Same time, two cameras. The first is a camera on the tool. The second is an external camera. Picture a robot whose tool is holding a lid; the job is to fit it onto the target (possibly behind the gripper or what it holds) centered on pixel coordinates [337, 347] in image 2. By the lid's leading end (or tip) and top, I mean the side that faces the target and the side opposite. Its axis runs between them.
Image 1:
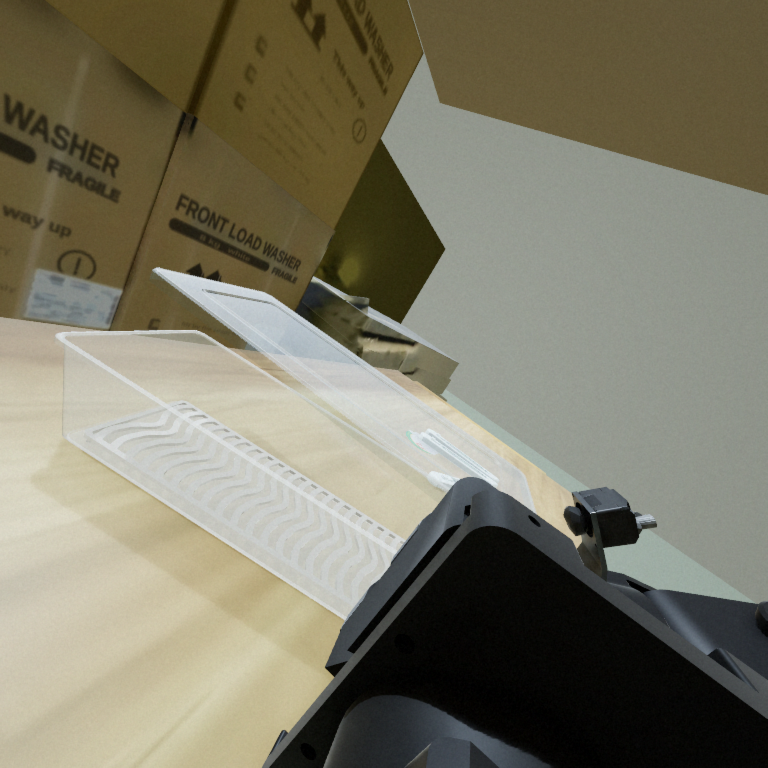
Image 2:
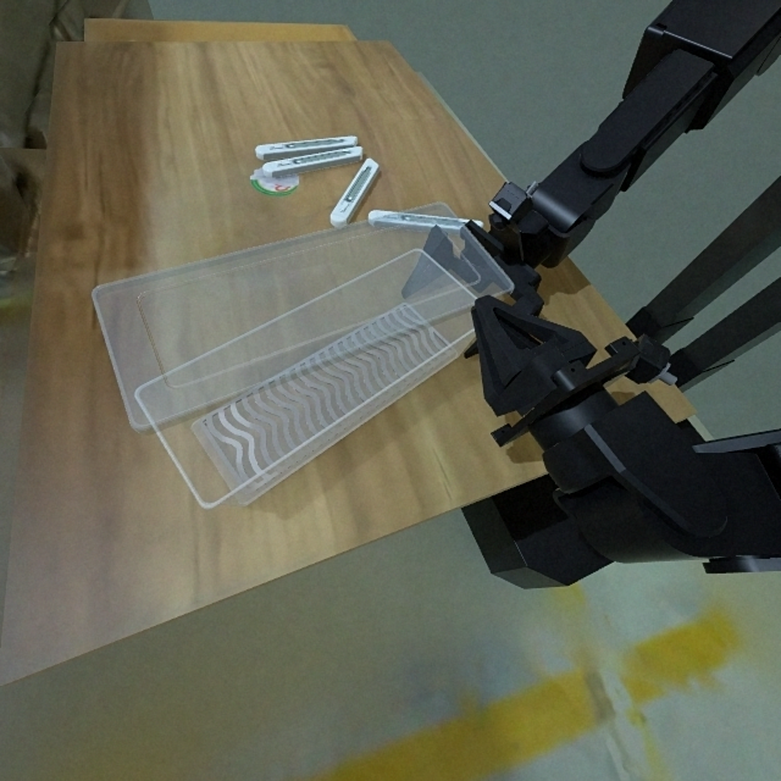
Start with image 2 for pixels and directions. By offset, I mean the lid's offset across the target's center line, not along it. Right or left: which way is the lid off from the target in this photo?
It's off to the left.
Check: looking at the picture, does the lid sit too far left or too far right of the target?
Too far left
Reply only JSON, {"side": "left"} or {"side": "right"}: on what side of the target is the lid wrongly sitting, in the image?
{"side": "left"}
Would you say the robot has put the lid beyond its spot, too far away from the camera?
Yes
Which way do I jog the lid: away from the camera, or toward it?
toward
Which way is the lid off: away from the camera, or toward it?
away
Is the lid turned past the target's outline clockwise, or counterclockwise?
clockwise
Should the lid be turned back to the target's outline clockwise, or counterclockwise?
counterclockwise
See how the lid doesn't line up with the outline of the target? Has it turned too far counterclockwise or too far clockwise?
clockwise
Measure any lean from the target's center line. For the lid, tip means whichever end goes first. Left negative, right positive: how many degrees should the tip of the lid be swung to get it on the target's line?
2.0°
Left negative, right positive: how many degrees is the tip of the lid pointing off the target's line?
-2.0°
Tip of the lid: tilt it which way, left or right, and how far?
2.0° to the right
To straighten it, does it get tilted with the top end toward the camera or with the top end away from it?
Top away
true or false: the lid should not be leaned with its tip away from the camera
true
